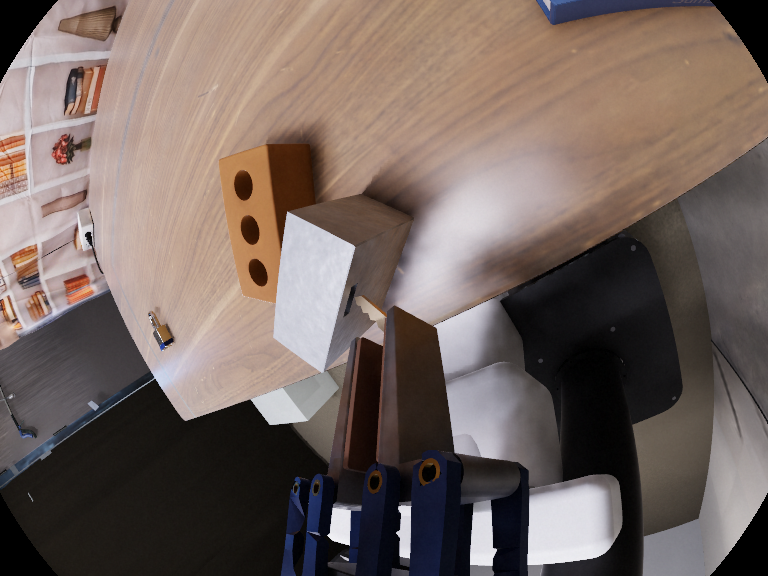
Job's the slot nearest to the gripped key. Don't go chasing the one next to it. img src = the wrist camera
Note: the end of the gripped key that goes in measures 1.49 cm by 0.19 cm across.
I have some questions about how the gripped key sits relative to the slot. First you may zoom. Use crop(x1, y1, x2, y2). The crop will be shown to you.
crop(320, 230, 420, 330)
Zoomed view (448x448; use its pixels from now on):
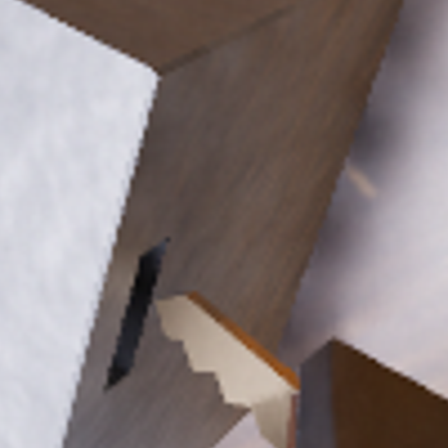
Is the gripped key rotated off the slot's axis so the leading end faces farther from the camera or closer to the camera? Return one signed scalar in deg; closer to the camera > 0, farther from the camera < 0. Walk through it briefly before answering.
If it were straight, the gripped key would be seen about 71° from end-on
It's seen about 64° from end-on
Its rear end leans 71 - 64 = 7° closer to the camera, so its leading end points farther from the camera
Final answer: -7
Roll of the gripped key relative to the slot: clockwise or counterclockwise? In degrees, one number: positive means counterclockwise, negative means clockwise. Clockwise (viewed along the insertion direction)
-5
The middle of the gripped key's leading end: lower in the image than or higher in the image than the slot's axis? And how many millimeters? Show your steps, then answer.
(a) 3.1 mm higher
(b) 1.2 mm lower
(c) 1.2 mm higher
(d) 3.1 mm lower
Leading end at (160,297), slot at (135,317)
Gap along the axis ≈ 1.3 mm
Pushed straight in, it lands at (150,291)
Its miss has a component of 30.2 px up in the image
Scale that way ≈ 9.68 px/mm
Offset = 30.2 / 9.68 = 3.1 mm
Final answer: a
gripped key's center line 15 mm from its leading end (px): (263,388)
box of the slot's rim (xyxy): [102, 235, 169, 395]
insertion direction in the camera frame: [-0.85, -0.47, 0.26]
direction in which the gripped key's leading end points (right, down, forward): [-0.71, -0.59, 0.39]
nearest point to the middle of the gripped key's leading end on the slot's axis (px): (145,323)
